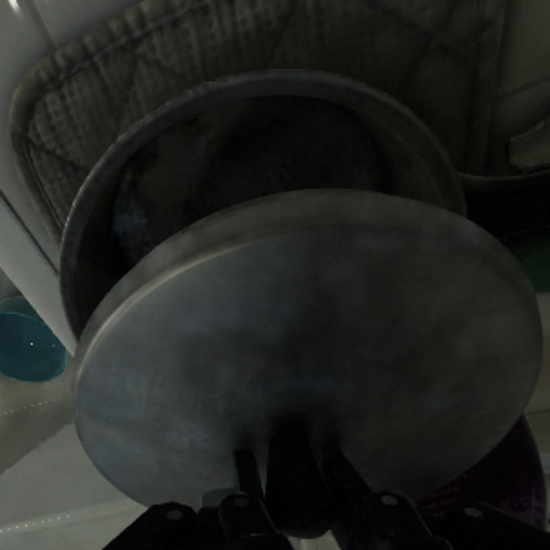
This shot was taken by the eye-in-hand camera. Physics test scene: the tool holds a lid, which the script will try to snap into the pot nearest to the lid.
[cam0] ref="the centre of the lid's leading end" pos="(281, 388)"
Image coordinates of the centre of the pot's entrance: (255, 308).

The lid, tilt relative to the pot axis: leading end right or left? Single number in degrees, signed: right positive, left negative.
-1
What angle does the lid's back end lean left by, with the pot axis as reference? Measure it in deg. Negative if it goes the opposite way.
-1
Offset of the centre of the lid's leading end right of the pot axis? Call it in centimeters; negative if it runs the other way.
0.66
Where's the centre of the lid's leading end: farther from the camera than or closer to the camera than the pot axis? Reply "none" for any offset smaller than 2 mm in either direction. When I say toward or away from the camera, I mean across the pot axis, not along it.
farther
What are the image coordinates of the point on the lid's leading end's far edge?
(291, 488)
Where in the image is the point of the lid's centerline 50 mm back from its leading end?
(300, 499)
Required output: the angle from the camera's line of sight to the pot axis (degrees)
36°
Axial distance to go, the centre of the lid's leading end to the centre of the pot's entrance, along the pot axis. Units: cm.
4.01 cm
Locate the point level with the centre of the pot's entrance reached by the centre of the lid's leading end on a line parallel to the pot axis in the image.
(272, 324)
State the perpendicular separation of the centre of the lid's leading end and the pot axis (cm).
1.17 cm
